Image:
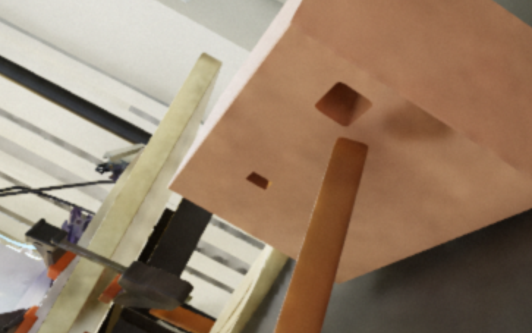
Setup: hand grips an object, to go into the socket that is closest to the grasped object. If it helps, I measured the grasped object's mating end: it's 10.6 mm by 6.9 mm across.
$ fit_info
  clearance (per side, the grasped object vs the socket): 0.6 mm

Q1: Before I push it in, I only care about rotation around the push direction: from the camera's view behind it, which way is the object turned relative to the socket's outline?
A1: Counterclockwise
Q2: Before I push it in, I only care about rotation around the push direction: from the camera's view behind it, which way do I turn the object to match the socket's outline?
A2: Clockwise
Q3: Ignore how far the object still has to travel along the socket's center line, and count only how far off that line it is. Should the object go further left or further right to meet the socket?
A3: left
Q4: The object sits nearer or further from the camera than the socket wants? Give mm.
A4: Further, 6.6 mm.
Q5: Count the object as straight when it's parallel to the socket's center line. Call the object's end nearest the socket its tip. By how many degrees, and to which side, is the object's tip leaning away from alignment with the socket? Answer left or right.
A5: 5 degrees, left
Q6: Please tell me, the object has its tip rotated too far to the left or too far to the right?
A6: Too far to the left.
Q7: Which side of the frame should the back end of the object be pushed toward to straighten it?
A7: Left
